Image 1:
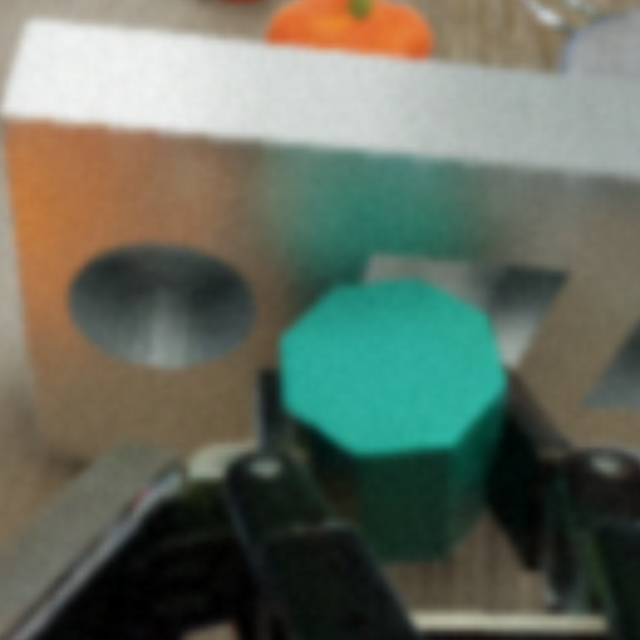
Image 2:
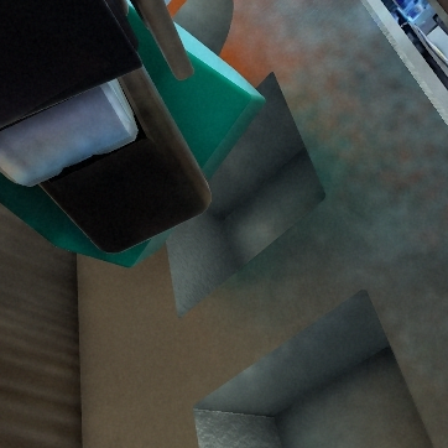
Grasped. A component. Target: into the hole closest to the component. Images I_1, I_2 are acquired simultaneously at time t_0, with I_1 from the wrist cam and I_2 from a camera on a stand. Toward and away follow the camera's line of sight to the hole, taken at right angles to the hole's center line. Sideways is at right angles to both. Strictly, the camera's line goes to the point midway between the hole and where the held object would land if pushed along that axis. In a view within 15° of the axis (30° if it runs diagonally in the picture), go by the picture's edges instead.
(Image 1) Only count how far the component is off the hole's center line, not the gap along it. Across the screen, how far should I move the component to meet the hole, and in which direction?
12.1 mm to the right
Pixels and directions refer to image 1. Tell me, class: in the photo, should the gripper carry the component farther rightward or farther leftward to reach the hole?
It should carry it farther rightward.
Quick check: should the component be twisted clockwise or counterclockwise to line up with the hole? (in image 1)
clockwise
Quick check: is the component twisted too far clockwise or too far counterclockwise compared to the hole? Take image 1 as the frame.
counterclockwise
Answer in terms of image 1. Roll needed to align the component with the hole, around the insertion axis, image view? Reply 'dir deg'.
cw 16
